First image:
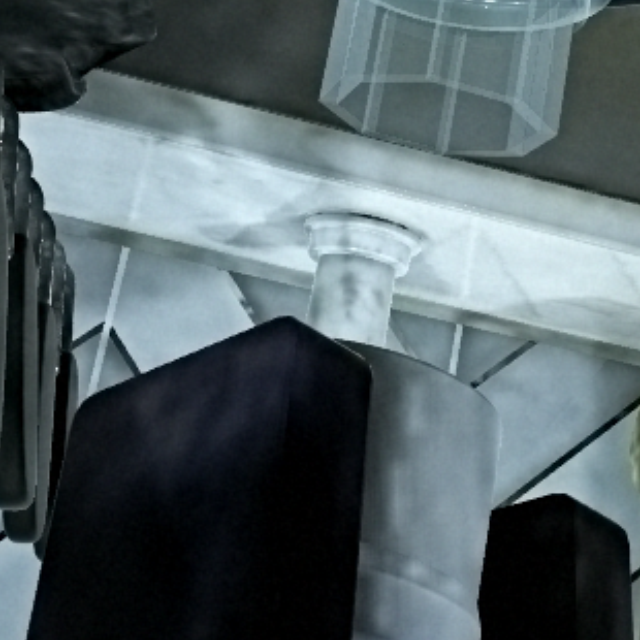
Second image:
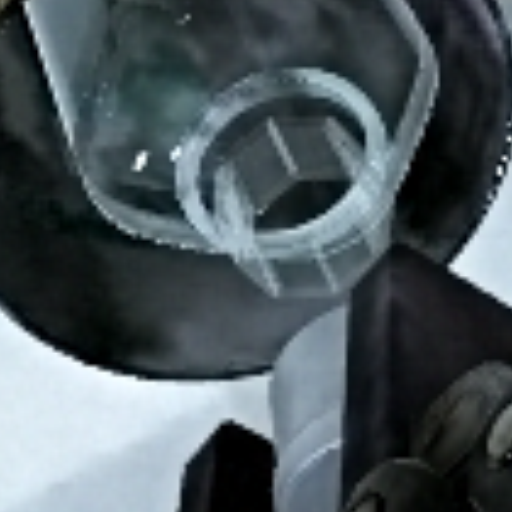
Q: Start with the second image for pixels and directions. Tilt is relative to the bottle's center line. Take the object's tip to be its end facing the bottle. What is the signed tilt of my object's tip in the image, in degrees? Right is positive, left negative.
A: 12°

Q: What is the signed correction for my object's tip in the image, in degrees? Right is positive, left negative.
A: -12°

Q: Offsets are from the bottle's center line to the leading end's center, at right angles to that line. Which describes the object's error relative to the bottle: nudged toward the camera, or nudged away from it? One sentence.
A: It's nudged away from the camera.
